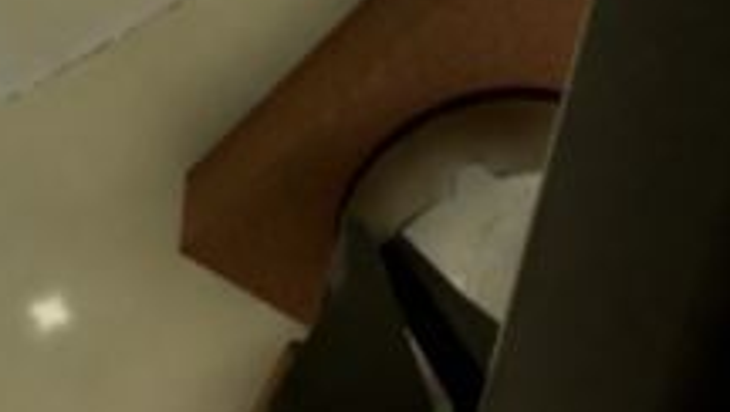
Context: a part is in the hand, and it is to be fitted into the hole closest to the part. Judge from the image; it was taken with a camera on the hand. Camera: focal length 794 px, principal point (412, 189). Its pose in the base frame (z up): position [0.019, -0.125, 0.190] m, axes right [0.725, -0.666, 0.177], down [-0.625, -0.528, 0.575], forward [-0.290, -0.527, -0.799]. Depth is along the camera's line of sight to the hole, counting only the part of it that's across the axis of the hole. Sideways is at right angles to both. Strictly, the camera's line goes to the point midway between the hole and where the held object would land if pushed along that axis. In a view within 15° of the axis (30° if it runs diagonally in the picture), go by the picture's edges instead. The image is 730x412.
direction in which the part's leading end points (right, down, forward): [-0.14, -0.55, 0.83]
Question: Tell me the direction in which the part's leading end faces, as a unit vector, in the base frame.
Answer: [0.00, -0.05, -1.00]
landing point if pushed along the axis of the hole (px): (490, 227)
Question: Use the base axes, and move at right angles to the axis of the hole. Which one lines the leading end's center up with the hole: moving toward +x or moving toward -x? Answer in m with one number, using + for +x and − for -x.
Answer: 0.0003
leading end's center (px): (495, 239)
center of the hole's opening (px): (492, 227)
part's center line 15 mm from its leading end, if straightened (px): (512, 279)
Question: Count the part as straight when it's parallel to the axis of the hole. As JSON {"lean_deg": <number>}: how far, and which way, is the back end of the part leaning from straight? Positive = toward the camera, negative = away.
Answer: {"lean_deg": 3}
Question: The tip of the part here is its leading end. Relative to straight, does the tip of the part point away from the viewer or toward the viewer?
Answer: away
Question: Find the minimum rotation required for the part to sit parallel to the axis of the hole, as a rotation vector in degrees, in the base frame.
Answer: [3, 0, 0]
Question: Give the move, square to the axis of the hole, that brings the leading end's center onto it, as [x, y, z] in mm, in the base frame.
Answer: [0.3, -0.5, 0.0]
